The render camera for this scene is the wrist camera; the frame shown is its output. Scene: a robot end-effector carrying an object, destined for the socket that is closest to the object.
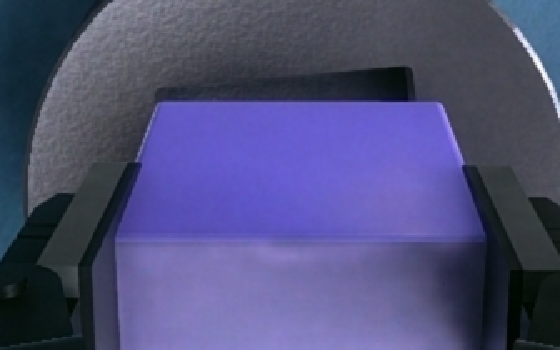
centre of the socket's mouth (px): (297, 201)
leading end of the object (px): (303, 227)
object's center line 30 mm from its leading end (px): (303, 319)
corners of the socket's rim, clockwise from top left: (153, 88), (417, 63), (438, 311), (182, 334)
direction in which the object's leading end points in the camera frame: [0.01, -0.28, 0.96]
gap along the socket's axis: 21 mm
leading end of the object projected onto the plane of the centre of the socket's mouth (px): (303, 194)
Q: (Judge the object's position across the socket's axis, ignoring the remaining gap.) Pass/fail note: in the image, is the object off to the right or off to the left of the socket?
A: Off to the right
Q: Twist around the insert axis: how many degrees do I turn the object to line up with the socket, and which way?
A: 5°, counterclockwise
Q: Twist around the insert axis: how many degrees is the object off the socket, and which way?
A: 5°, clockwise
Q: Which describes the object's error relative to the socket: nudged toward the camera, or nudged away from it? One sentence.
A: It's nudged toward the camera.
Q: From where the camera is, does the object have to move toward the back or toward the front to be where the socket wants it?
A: back
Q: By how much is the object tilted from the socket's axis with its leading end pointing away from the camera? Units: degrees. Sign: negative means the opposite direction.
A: -10
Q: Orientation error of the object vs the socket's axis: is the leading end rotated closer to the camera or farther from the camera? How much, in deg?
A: closer, 10 degrees
